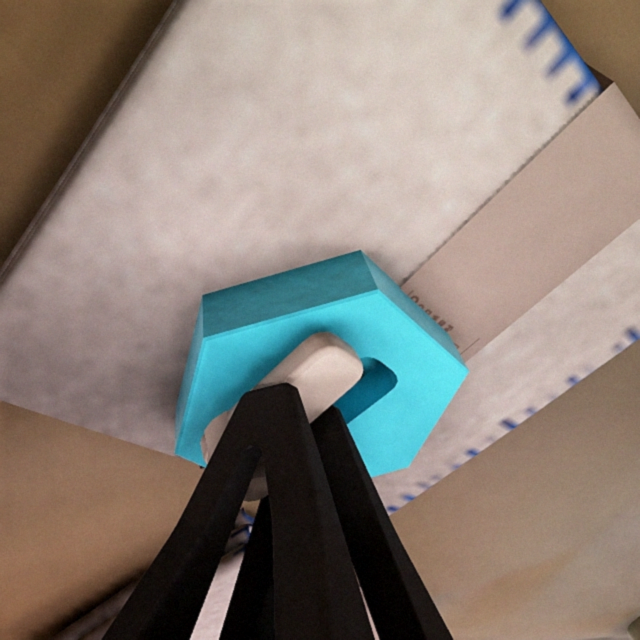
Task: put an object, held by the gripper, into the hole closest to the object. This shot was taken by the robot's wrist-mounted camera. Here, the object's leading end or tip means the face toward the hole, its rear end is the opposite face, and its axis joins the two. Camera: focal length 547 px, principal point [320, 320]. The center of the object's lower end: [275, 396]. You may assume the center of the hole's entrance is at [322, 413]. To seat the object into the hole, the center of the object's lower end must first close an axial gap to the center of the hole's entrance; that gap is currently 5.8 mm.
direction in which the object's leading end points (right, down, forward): [-0.31, -0.60, 0.74]
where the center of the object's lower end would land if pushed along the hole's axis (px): [272, 379]

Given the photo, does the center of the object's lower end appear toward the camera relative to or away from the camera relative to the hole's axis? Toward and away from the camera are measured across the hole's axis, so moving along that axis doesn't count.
toward

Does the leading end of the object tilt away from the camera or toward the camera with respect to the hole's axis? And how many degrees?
toward, 1.1°

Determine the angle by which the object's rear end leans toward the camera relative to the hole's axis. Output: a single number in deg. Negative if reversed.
-1.1
